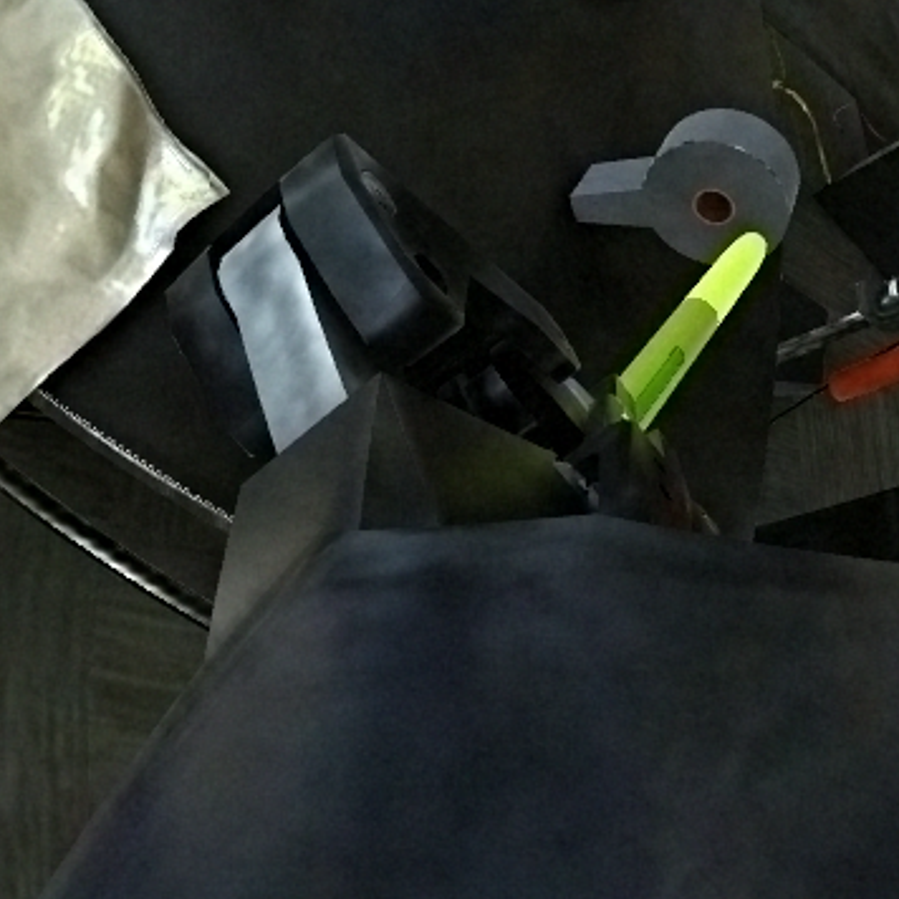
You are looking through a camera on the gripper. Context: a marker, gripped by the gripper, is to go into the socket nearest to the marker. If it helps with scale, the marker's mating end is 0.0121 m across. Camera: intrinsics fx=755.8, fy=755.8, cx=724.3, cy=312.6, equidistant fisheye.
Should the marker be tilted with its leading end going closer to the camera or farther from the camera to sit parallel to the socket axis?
closer
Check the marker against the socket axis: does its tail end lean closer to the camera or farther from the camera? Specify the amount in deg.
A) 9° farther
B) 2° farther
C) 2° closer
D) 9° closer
D
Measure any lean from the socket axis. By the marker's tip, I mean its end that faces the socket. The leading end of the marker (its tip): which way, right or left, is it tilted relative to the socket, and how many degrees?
Right, 10°
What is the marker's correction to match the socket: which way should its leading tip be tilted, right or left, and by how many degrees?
Left, 10 degrees
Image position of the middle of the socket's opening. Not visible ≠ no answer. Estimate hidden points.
x=713, y=207
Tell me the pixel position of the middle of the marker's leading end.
x=754, y=243
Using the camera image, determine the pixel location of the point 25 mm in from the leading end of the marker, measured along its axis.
x=729, y=276
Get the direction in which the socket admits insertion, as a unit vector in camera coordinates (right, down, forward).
[0.23, -0.66, 0.72]
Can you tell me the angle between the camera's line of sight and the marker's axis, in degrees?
31
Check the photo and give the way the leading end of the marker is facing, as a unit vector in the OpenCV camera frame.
[0.35, -0.48, 0.81]
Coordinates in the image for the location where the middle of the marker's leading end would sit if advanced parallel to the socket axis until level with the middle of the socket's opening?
x=762, y=221
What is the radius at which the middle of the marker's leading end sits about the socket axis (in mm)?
17.9
